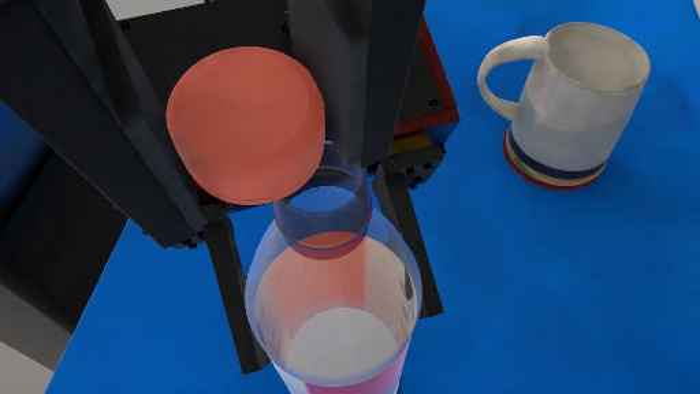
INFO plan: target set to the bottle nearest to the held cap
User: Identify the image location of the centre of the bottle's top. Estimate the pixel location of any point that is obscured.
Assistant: (319, 176)
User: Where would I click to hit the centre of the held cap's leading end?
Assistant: (255, 143)
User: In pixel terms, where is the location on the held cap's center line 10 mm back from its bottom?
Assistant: (248, 117)
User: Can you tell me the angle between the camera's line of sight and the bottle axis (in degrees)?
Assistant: 37.7
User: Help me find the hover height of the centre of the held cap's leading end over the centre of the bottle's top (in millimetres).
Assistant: 24.4
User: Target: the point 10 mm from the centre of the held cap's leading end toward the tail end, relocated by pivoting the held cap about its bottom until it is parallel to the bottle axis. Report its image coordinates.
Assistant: (245, 110)
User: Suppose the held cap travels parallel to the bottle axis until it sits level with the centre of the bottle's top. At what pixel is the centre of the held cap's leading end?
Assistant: (273, 207)
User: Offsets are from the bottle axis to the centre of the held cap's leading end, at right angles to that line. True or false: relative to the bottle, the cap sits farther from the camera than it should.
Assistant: False
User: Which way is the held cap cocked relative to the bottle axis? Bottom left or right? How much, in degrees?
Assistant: 1.4° left
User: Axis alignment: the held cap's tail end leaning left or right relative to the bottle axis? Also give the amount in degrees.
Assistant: 1.4° right
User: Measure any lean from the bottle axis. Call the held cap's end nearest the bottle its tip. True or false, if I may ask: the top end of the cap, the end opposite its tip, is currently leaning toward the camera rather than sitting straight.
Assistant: True
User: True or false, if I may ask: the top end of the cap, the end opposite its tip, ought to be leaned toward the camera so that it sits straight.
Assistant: False
